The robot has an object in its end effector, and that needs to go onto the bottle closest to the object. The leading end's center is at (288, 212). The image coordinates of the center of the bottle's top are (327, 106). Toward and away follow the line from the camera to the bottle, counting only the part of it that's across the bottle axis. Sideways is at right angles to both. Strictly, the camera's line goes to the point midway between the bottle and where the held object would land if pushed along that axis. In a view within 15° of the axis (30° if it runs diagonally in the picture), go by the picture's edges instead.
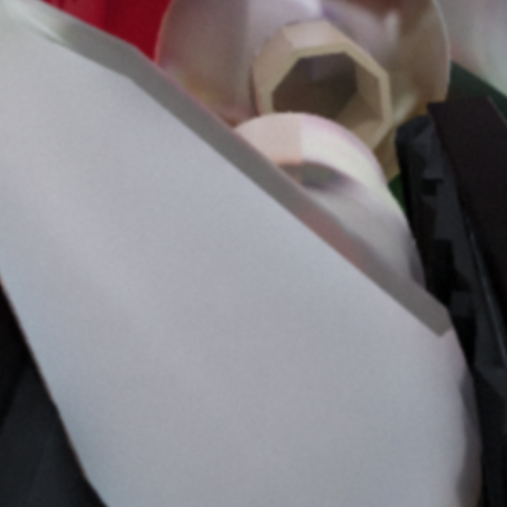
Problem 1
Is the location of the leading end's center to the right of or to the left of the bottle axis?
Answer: Left

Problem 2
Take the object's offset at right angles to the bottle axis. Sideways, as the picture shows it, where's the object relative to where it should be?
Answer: Too far left

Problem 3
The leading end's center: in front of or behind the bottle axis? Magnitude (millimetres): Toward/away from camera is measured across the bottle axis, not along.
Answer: 1.9 mm behind

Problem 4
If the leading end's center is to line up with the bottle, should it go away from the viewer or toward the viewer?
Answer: Toward

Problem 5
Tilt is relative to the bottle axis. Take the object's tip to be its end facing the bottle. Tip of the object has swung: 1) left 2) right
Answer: 2
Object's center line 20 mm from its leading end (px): (292, 290)
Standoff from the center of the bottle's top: 27.2 mm
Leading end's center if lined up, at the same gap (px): (361, 162)
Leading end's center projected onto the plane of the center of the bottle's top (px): (269, 146)
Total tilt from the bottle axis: 5 deg
